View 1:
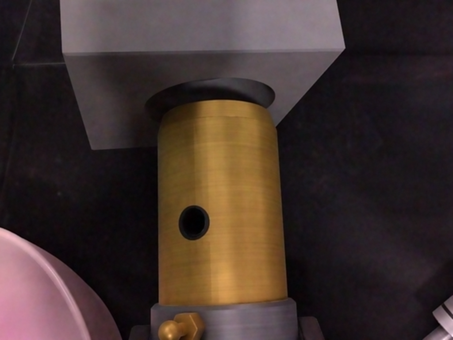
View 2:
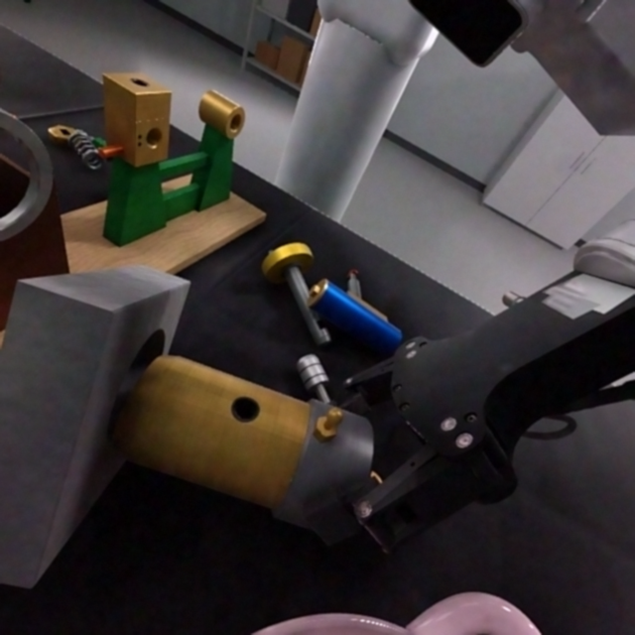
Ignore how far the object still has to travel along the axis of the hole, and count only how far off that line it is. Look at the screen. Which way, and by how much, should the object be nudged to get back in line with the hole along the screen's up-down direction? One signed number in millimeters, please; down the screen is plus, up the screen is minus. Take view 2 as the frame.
-6.7 mm

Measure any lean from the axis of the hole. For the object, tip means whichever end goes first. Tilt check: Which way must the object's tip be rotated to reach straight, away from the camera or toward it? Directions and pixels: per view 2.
The tip must be rotated 3° toward the camera.

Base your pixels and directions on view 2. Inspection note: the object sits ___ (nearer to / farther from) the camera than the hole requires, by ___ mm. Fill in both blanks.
Farther from, 8.4 mm

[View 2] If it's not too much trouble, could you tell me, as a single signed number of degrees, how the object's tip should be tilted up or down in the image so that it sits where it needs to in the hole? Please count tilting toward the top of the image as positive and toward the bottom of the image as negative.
-3°

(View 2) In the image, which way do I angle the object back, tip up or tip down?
Tip down

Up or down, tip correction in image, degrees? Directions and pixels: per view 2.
Down 3°
